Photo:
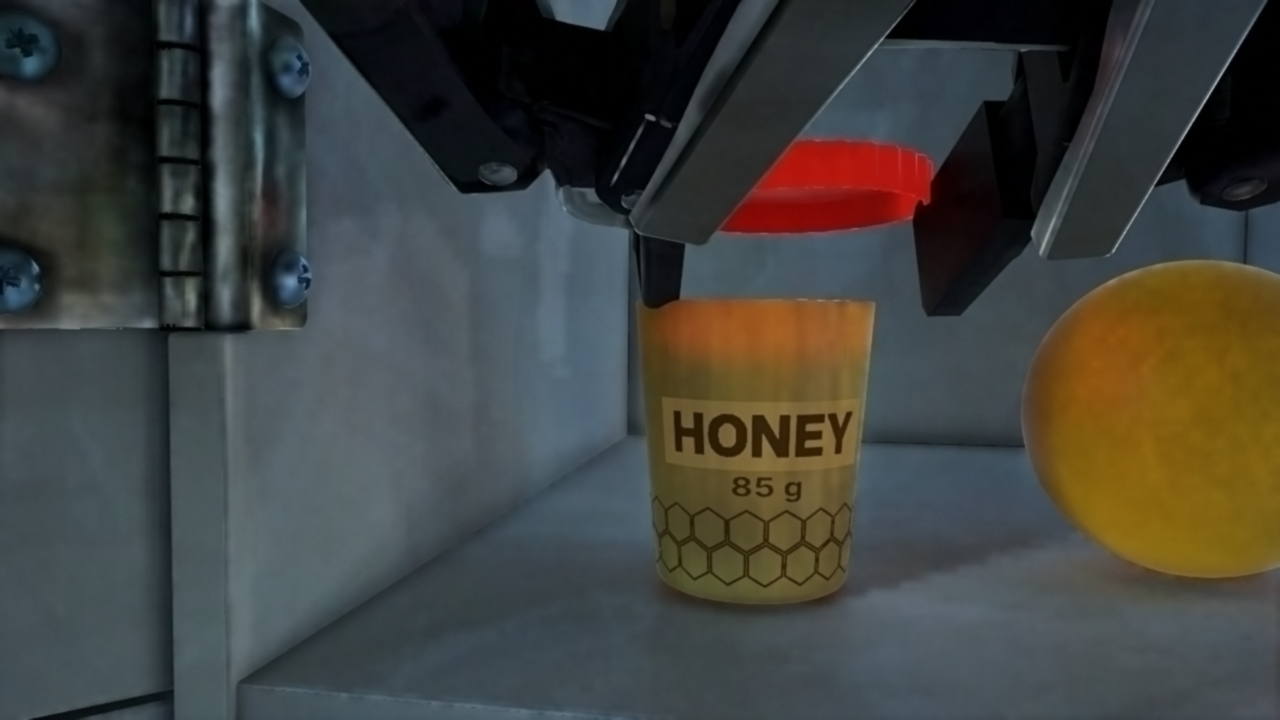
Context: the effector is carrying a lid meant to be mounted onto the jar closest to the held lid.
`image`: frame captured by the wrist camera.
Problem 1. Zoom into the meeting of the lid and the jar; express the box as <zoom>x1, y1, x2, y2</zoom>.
<zoom>370, 0, 1000, 630</zoom>
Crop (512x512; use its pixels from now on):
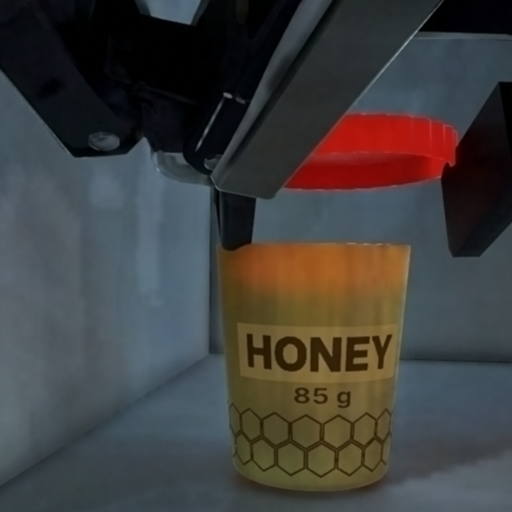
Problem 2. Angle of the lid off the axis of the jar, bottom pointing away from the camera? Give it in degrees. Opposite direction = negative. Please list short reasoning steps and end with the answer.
Bottom at [345, 173]
10 mm back along its center line: [344, 131]
If it were straight, that would be at [345, 130]
The difference has a component of 0.5 px away from the camera
At about 0.72 px/mm, that's 0.5 / 0.72 = 0.7 mm
Its back end leans asin(0.7 / 10) = 4° that way, so its bottom points toward the camera
=> -4
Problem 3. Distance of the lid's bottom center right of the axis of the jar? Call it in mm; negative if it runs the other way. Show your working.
Bottom at [345, 173], jar at [311, 245]
Gap along the axis ≈ 16.6 mm
Pushed straight on, it lands at [343, 245]
Its miss has a component of 32.0 px right
Scale that way ≈ 4.31 px/mm
Offset = 32.0 / 4.31 = 7.4 mm
=> 7.4
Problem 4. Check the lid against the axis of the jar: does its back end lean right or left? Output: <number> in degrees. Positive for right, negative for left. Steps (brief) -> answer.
Bottom at [345, 173]
10 mm back along its center line: [344, 131]
If it were straight, that would be at [345, 130]
The difference has a component of 1.1 px left
At about 4.36 px/mm, that's 1.1 / 4.36 = 0.3 mm
Its back end leans asin(0.3 / 10) = 2° that way, so its bottom points right
=> -2
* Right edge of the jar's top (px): [410, 245]
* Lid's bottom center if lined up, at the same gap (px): [312, 174]
